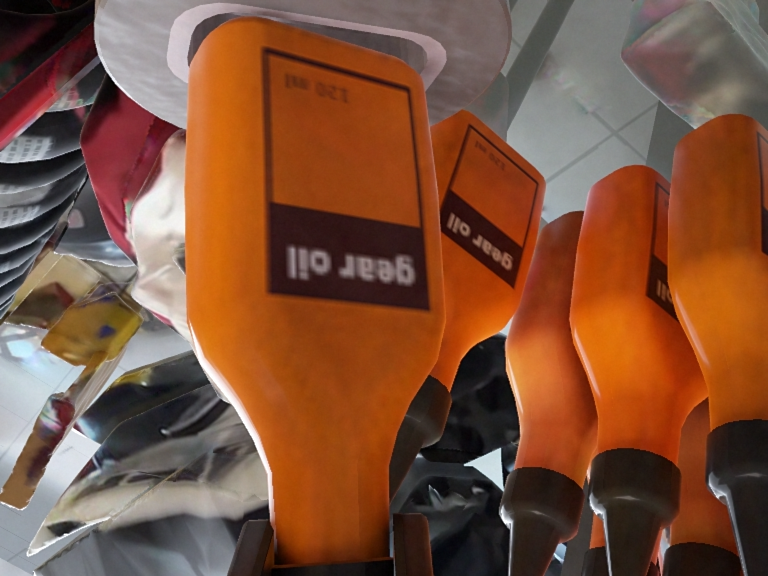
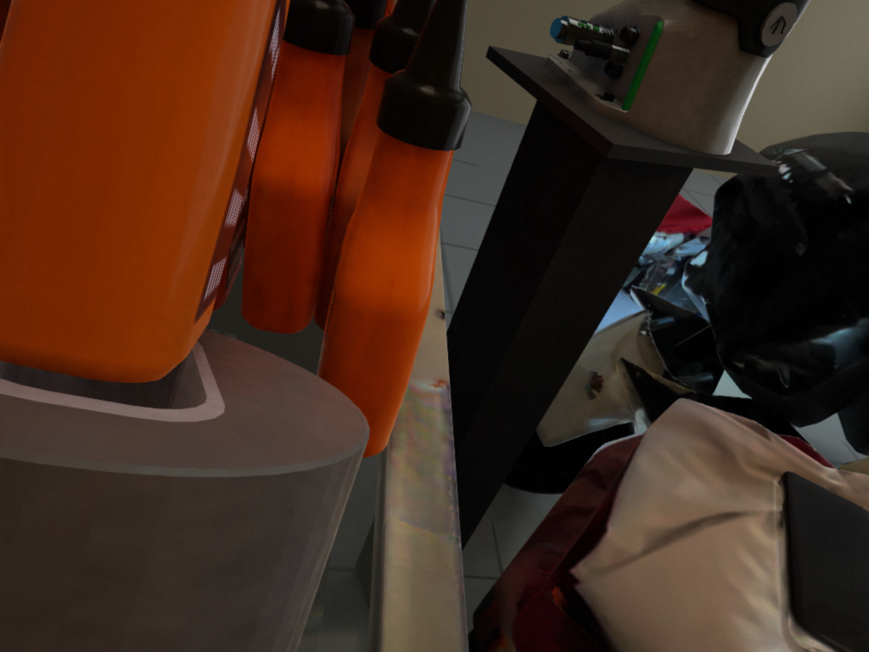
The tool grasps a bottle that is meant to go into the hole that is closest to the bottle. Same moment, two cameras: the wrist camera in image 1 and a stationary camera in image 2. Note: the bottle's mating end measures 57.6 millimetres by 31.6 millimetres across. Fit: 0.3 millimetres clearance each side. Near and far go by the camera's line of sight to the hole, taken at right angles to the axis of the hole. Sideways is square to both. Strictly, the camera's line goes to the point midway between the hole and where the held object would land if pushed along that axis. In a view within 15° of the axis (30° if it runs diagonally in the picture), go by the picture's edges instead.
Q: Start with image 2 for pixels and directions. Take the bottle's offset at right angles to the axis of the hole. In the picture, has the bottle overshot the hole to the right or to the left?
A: It has overshot to the left.
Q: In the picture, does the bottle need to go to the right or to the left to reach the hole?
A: It needs to go to the right.
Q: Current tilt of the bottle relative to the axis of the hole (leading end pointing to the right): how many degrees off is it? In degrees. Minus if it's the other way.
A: 3
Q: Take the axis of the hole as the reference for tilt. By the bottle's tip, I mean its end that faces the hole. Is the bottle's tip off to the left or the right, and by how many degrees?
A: The right, 3°
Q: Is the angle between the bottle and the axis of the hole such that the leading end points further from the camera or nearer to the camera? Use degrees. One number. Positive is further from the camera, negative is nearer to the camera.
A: 0
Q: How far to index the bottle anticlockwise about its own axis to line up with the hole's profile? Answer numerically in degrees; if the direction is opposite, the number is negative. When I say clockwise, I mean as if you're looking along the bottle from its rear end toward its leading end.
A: 11
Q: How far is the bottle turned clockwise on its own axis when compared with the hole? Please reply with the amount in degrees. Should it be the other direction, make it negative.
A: 11
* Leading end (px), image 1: (309,68)
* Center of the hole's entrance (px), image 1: (309,63)
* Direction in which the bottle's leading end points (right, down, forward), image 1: [-0.07, -0.94, 0.32]
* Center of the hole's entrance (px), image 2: (105,348)
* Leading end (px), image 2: (103,337)
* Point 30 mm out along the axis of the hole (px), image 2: (154,188)
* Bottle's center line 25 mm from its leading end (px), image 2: (136,201)
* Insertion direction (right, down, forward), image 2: [-0.32, 0.94, 0.05]
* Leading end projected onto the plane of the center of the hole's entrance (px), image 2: (100,347)
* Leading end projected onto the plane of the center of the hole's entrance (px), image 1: (309,61)
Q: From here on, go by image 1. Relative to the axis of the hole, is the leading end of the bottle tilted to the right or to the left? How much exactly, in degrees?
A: 0°
